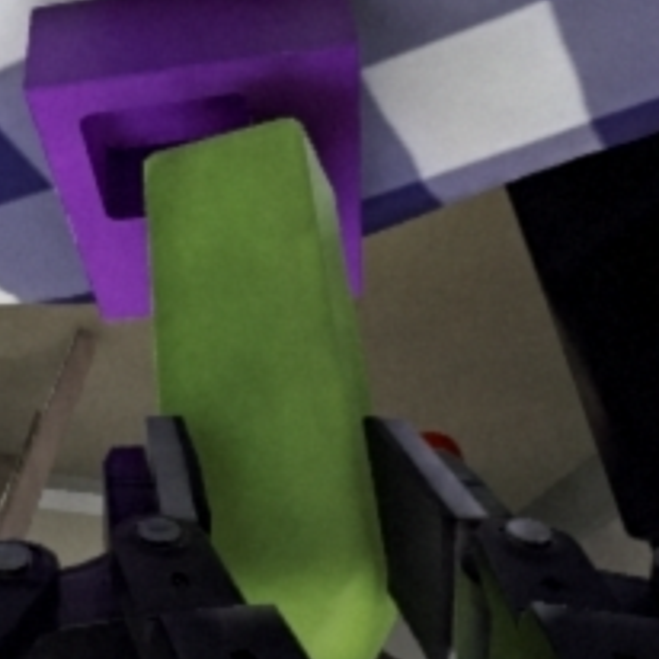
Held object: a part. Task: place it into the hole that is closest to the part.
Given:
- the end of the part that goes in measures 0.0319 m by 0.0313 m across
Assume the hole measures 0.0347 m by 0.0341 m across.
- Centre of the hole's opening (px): x=172, y=161
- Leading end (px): x=239, y=168
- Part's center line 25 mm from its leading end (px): x=253, y=279
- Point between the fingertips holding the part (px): x=269, y=471
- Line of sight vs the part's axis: 59°
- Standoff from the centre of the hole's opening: 6.7 mm
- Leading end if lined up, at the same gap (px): x=173, y=184
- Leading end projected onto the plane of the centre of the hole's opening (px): x=236, y=145
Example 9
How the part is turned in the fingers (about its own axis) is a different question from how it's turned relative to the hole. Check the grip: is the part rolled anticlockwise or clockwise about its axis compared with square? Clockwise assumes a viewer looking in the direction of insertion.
Anticlockwise
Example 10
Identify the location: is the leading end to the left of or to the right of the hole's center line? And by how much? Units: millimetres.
13.6 mm right
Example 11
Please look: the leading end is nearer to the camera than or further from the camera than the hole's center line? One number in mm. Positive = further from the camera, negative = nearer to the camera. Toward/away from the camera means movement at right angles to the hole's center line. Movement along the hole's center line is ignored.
-3.2
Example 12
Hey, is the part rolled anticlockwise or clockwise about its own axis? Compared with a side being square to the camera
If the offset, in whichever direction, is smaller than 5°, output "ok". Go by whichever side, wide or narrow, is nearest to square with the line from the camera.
Anticlockwise
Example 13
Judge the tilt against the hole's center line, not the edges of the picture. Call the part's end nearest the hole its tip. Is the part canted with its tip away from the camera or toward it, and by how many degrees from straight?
Tip toward the camera, 11°
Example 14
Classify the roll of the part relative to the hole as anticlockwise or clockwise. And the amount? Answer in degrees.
13° anticlockwise
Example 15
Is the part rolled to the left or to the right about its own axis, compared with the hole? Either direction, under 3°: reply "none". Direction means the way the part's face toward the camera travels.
Left
